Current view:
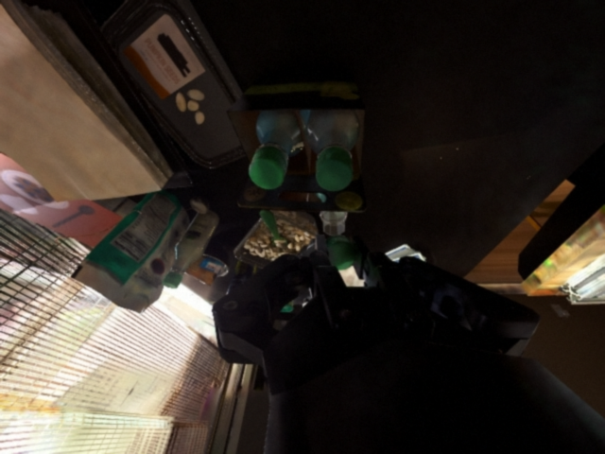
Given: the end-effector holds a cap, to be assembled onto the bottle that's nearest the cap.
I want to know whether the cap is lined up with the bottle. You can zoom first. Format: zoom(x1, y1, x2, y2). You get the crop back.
zoom(280, 200, 380, 300)
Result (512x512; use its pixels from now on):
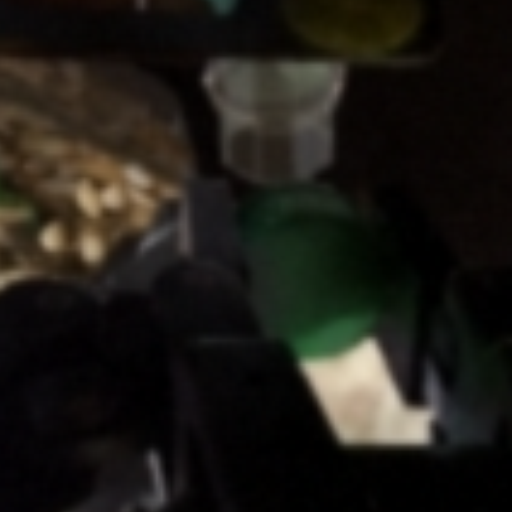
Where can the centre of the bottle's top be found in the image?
[276, 149]
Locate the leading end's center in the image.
[291, 246]
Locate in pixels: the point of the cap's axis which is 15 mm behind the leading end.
[307, 280]
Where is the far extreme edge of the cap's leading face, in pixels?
[300, 312]
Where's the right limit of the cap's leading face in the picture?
[364, 242]
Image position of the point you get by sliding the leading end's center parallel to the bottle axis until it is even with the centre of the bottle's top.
[288, 172]
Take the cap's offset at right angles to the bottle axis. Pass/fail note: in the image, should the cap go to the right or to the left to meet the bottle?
To the left
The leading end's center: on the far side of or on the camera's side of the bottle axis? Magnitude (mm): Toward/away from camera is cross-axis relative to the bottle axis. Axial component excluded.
far side, 6.7 mm
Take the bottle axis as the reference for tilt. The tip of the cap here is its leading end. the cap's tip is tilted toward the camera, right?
no
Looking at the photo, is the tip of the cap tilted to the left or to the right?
To the left.
